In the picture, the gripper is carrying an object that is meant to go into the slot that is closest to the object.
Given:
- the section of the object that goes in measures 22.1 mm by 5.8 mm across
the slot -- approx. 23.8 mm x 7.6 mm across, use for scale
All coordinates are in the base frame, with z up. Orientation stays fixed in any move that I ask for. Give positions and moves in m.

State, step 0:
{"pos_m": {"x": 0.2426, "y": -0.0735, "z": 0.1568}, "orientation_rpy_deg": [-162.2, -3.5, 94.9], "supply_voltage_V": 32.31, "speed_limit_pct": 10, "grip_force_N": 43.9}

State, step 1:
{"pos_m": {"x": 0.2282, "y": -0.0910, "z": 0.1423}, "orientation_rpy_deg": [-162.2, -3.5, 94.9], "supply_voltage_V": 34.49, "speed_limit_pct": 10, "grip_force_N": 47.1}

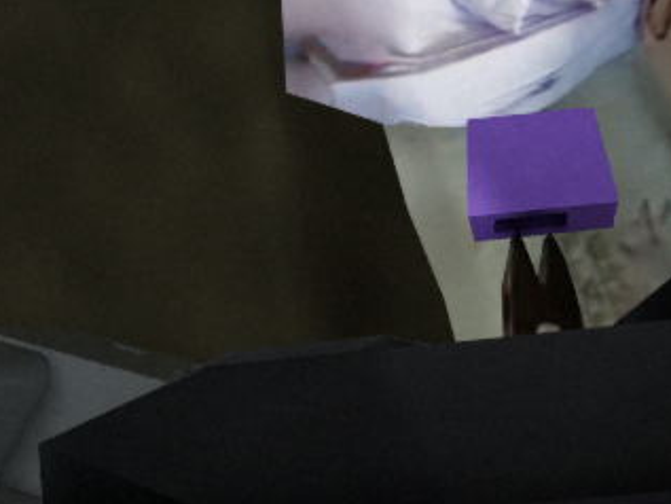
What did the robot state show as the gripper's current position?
{"x": 0.2282, "y": -0.0910, "z": 0.1423}
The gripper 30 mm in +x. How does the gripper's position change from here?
{"x": 0.0300, "y": 0.0000, "z": 0.0000}
